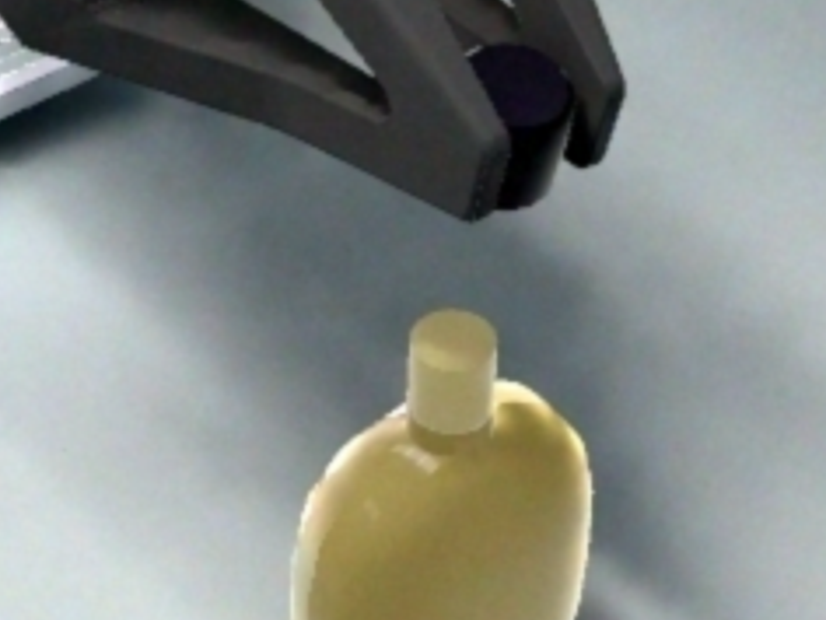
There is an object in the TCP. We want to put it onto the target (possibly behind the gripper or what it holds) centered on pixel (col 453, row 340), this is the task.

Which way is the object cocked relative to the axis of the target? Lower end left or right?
left
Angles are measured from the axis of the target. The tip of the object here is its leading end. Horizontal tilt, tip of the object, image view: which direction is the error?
Left
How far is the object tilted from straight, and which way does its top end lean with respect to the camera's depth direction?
7 degrees, top end toward the camera
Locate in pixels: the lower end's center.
(495,165)
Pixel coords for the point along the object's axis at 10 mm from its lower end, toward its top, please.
(508,108)
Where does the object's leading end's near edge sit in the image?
(491,213)
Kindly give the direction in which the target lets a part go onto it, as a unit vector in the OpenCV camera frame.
[-0.07, 0.62, 0.78]
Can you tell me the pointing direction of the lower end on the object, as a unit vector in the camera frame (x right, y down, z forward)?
[-0.18, 0.51, 0.84]
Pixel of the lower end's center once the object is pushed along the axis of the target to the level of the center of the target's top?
(483,345)
